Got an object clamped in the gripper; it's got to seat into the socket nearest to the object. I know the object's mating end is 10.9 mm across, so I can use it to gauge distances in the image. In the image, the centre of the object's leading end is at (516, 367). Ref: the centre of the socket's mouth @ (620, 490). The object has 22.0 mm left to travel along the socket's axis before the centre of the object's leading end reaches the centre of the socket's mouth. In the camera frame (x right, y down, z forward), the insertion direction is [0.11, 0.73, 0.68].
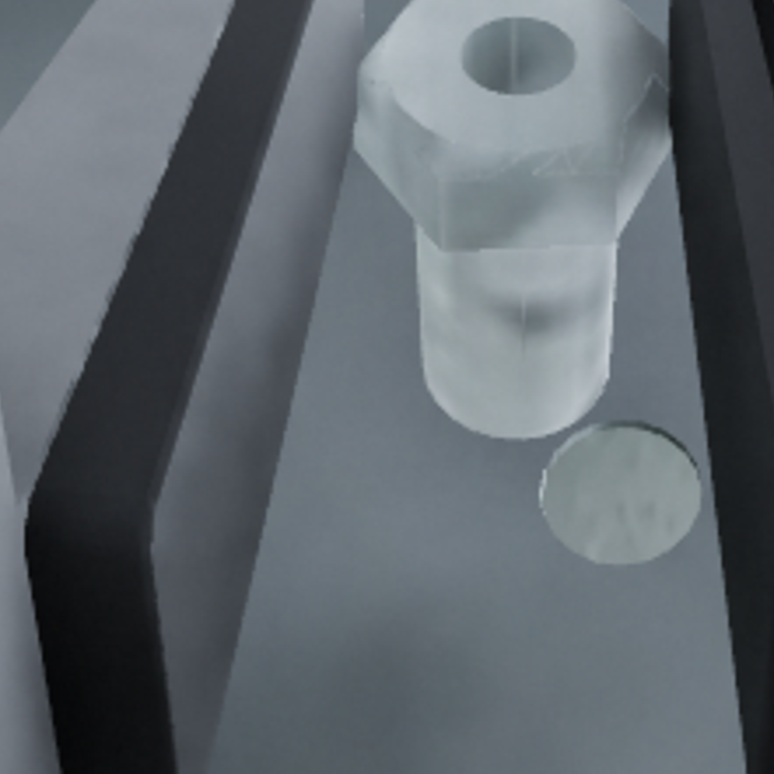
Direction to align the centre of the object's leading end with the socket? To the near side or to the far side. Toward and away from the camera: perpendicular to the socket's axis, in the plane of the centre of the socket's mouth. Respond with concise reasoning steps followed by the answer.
Leading end at (516, 367), socket at (620, 490)
Gap along the axis ≈ 22.0 mm
Pushed straight in, it lands at (553, 553)
Its miss has a component of 50.8 px to the near side
Scale that way ≈ 13.08 px/mm
Offset = 50.8 / 13.08 = 3.9 mm
Answer: Far side
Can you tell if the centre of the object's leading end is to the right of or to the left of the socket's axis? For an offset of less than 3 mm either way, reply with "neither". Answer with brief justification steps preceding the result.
Leading end at (516, 367), socket at (620, 490)
Gap along the axis ≈ 22.0 mm
Pushed straight in, it lands at (553, 553)
Its miss has a component of 77.1 px left
Scale that way ≈ 14.4 px/mm
Offset = 77.1 / 14.4 = 5.4 mm
Answer: Left
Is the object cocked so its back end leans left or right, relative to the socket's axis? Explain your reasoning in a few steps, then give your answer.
Leading end at (516, 367)
20 mm back along its center line: (517, 127)
If it were straight, that would be at (470, 139)
The difference has a component of 48.3 px right
At about 19.56 px/mm, that's 48.3 / 19.56 = 2.5 mm
Its back end leans asin(2.5 / 20) = 7° that way, so its leading end points left
Answer: Right
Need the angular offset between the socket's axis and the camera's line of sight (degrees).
31°
